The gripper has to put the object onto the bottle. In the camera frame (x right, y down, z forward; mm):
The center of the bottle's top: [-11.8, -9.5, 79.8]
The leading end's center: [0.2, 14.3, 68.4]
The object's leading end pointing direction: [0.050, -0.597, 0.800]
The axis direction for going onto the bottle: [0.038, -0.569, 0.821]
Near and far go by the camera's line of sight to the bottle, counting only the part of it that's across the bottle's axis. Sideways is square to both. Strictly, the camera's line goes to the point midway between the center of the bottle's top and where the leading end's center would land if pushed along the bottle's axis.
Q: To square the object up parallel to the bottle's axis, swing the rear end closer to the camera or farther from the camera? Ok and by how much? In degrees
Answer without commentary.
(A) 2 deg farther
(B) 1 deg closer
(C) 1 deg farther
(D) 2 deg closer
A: D
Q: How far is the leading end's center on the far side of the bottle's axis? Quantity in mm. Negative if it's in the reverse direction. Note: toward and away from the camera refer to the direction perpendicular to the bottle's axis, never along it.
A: 11
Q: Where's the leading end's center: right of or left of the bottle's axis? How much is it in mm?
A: right, 15 mm
